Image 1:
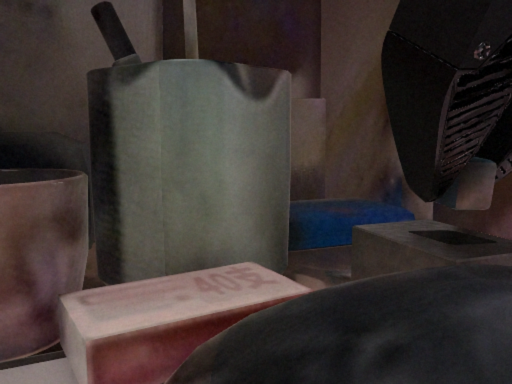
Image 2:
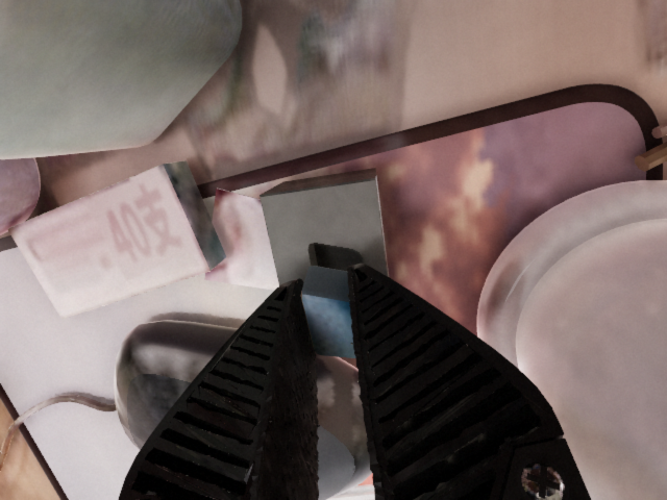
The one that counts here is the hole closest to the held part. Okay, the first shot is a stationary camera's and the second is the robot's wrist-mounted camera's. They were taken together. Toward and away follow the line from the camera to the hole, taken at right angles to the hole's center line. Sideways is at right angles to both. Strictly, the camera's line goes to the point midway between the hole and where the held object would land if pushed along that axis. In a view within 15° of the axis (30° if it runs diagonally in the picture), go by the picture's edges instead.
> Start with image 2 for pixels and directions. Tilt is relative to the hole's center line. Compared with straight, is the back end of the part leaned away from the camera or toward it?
Away from the camera
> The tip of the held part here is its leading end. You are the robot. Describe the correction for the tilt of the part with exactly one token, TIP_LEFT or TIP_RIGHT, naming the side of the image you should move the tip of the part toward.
TIP_RIGHT
